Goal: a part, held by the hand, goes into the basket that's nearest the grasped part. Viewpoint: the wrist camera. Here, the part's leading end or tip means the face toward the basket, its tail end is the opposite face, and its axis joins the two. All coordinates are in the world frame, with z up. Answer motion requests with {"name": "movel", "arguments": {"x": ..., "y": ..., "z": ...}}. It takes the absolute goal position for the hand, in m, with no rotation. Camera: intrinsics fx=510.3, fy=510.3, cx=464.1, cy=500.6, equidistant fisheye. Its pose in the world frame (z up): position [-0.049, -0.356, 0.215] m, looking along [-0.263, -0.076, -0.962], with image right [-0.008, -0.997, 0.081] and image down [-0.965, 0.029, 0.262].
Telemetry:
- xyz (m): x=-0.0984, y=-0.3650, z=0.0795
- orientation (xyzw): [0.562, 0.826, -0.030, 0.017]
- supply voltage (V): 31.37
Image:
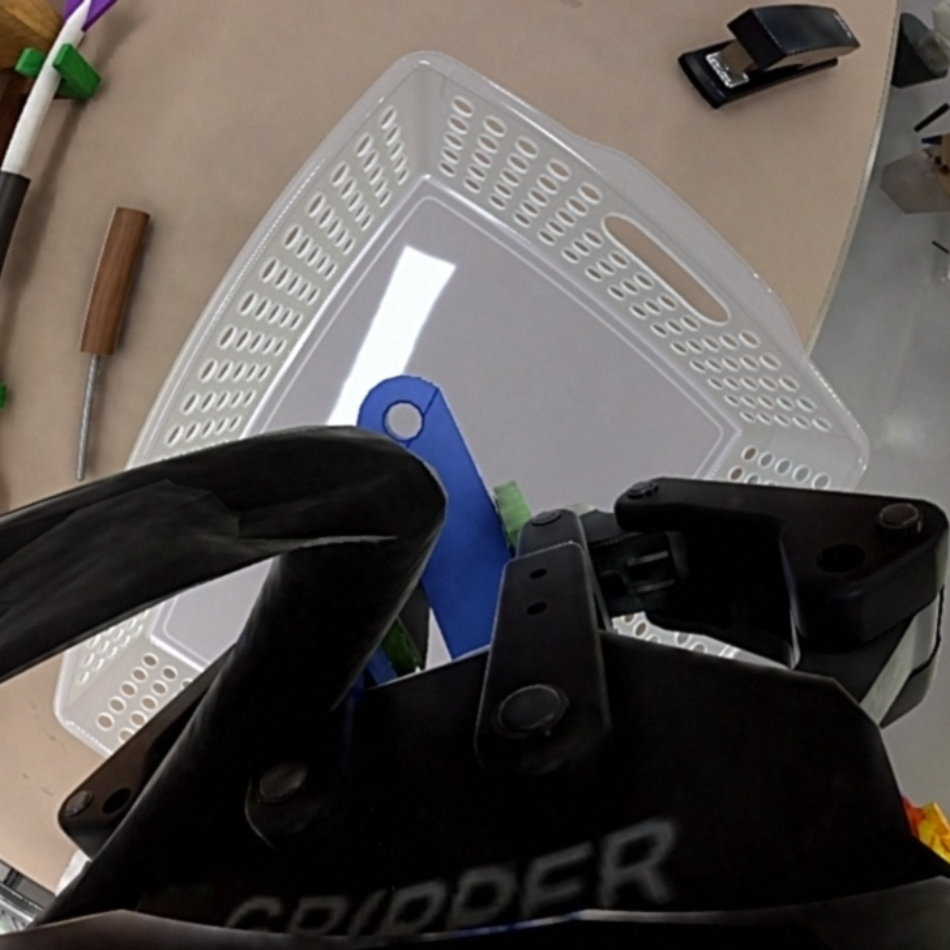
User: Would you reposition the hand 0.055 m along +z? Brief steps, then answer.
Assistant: Now at x=-0.0984, y=-0.3650, z=0.0795
Move by x=0.0000, y=0.0000, z=0.0550
x: -0.0984 + 0.0000 = -0.0984
y: -0.3650 + 0.0000 = -0.3650
z: 0.0795 + 0.0550 = 0.1345
So: {"name": "movel", "arguments": {"x": -0.0984, "y": -0.3650, "z": 0.1345}}
